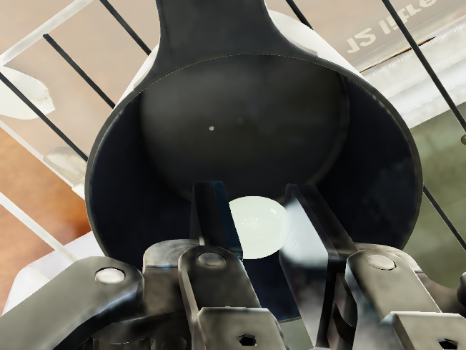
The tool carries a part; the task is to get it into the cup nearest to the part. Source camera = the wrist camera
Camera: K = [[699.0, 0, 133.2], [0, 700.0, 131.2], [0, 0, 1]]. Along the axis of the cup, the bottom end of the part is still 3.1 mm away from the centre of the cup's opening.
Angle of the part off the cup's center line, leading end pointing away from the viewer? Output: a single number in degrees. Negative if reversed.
-5

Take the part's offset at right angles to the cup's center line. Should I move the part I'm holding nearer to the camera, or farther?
I should move it farther.

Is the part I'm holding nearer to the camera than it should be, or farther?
It's nearer than it should be.

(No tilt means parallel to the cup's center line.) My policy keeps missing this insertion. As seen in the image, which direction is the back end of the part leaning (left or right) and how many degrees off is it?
Right, 2 degrees

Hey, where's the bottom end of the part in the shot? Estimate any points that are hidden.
(249, 215)

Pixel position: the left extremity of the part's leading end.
(213, 220)

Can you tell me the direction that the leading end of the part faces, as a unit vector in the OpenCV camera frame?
[0.00, -0.67, 0.74]

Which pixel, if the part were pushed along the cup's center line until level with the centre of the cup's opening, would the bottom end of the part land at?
(248, 207)
